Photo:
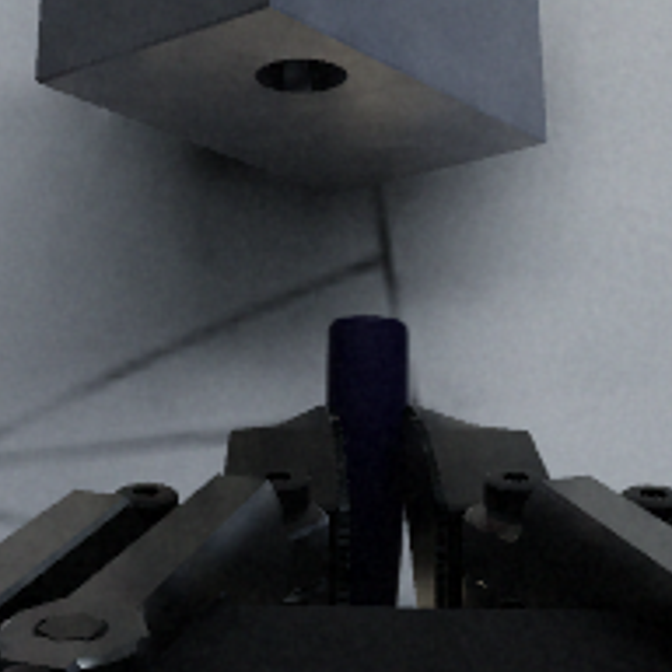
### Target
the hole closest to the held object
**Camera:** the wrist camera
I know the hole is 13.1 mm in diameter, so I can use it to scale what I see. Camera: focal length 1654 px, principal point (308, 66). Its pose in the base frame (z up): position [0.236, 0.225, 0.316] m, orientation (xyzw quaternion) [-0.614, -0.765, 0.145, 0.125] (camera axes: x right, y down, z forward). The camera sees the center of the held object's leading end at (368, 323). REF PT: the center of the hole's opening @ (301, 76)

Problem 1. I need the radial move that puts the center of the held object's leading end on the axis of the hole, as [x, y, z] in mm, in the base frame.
[2.0, -8.8, 5.6]
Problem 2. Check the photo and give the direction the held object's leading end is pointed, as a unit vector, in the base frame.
[-0.98, -0.19, 0.02]
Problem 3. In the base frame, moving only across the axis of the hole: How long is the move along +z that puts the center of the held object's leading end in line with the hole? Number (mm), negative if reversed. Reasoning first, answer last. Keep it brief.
Move right ≈ -8.8 mm, along [-0.22, 0.98, 0.03]
Move farther from the camera ≈ -5.9 mm, along [-0.01, 0.03, -1.00]
z: -8.8 × 0.03 + -5.9 × -1.0 = 5.6 mm
=> 5.6
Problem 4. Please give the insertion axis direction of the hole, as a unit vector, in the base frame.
[-0.98, -0.22, 0.00]
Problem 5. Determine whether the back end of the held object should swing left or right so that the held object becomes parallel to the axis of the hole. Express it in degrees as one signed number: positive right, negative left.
2
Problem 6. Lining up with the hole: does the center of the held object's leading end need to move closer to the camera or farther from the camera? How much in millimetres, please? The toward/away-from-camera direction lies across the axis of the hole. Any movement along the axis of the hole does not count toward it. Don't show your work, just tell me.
5.9 mm closer
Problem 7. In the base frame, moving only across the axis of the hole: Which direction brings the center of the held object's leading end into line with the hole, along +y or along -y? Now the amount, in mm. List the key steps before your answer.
Move right ≈ -8.8 mm, along [-0.22, 0.98, 0.03]
Move farther from the camera ≈ -5.9 mm, along [-0.01, 0.03, -1.00]
y: -8.8 × 0.98 + -5.9 × 0.03 = -8.8 mm
=> 8.8 mm -y
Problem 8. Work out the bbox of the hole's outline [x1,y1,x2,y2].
[255, 58, 347, 93]
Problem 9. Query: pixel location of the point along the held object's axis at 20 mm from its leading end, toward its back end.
(366, 473)
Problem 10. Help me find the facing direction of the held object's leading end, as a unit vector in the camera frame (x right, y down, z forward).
[0.02, -0.93, 0.35]
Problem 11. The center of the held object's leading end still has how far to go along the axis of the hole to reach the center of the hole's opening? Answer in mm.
34.1 mm
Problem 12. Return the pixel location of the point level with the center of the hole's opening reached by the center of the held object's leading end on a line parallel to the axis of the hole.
(363, 90)
